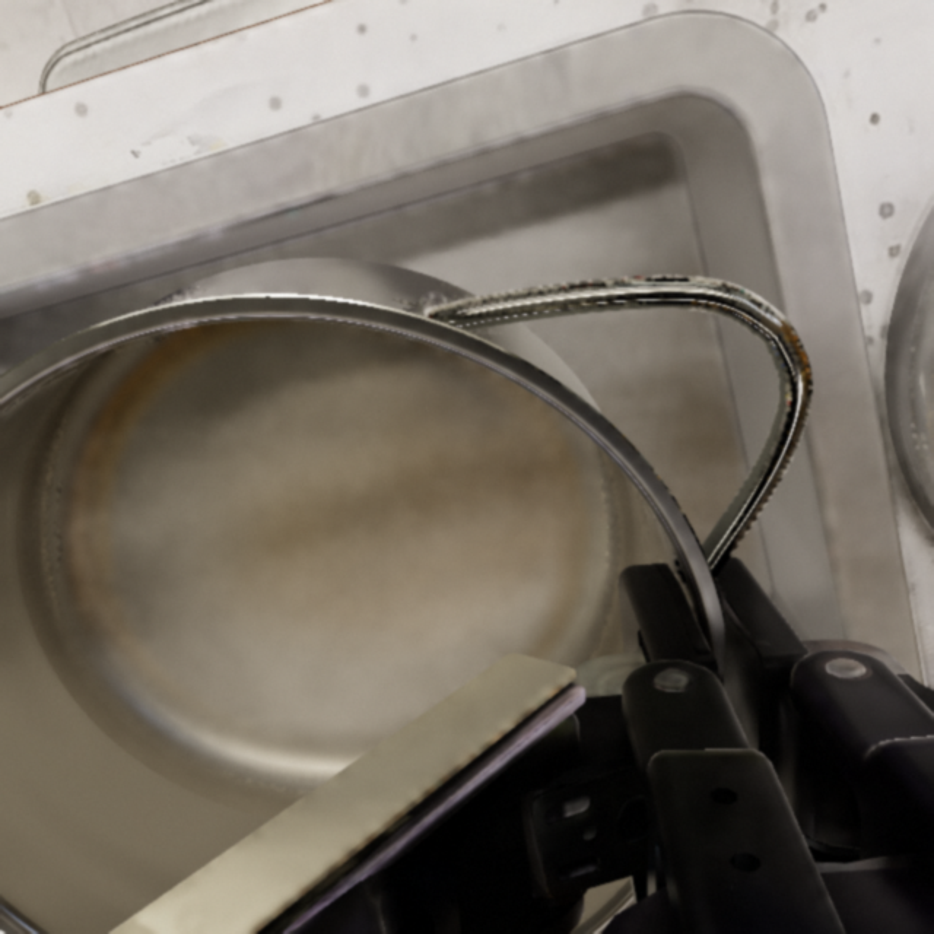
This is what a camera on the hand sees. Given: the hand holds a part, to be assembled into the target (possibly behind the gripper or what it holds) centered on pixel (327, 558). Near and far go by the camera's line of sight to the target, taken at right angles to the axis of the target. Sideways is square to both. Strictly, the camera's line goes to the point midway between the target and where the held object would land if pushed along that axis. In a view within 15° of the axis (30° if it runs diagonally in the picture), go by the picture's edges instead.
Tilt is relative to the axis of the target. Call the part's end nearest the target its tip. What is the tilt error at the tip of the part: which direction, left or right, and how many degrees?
Left, 7.3°
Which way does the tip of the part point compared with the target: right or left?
Left
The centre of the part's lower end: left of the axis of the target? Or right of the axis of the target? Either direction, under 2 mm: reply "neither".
neither
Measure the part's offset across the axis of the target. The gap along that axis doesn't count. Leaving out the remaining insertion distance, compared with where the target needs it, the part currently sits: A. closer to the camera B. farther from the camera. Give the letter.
A
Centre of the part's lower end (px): [339, 540]
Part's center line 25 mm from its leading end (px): [325, 601]
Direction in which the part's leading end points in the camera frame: [-0.02, -0.38, 0.93]
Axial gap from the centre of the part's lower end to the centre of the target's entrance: 29.8 mm
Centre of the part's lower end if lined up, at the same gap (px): [295, 615]
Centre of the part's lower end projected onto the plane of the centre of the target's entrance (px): [367, 490]
